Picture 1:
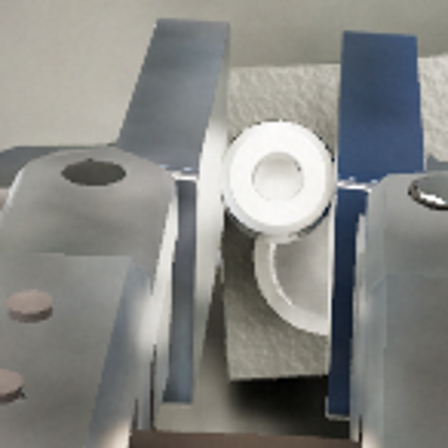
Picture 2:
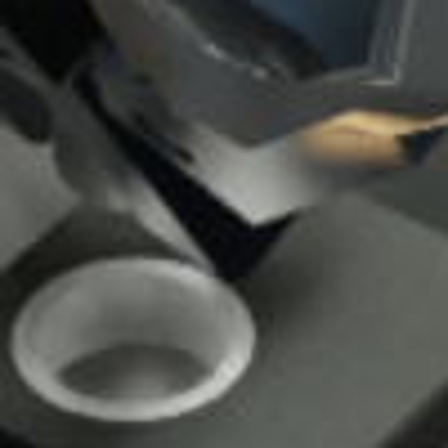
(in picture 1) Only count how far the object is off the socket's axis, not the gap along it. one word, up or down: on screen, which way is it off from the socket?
up
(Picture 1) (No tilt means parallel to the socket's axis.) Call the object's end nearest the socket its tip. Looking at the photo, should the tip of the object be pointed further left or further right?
It should be pointed further right.
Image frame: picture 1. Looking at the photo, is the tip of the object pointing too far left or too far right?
It's pointing too far left.
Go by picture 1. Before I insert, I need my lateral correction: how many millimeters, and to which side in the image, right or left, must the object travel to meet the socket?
5 mm, right
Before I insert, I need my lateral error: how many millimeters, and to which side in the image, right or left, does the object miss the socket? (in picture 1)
5 mm, left
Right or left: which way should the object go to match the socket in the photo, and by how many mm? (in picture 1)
Right, 5 mm
